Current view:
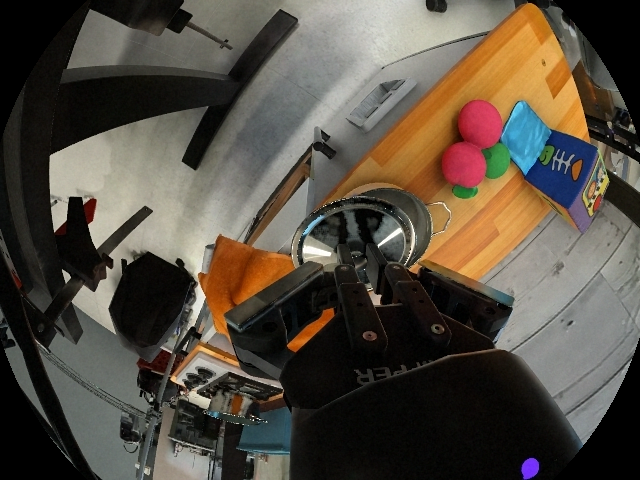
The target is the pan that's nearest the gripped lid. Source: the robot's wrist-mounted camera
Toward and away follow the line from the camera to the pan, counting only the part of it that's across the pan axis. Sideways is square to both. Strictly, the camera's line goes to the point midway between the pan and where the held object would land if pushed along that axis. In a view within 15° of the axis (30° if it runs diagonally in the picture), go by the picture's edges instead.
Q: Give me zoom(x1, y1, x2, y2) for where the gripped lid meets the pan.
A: zoom(240, 50, 570, 380)
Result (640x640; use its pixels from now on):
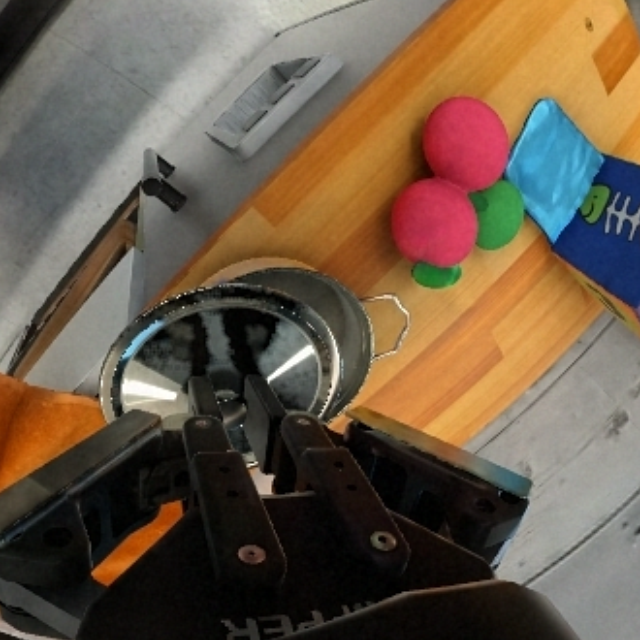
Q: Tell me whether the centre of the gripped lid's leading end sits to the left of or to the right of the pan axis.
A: left
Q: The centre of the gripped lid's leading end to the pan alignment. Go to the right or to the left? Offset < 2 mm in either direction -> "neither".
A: right
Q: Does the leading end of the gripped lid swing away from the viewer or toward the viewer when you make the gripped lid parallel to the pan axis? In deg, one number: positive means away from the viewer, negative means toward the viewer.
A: 3
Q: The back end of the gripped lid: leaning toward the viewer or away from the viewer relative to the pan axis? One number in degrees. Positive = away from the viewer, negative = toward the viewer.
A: 3
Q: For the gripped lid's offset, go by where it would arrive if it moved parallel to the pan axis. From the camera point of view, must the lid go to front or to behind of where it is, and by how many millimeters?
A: To behind, 13.7 mm
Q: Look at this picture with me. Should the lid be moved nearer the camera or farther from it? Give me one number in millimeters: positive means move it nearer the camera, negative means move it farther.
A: -13.7 mm
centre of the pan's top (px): (274, 369)
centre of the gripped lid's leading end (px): (223, 392)
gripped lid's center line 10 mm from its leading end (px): (226, 409)
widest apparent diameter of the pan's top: 215 px
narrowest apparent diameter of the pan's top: 174 px
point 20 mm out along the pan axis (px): (285, 397)
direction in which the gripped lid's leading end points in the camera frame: [-0.01, -0.61, 0.79]
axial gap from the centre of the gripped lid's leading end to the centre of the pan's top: 21.7 mm
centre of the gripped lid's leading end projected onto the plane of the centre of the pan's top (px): (216, 362)
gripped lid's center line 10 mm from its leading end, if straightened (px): (226, 408)
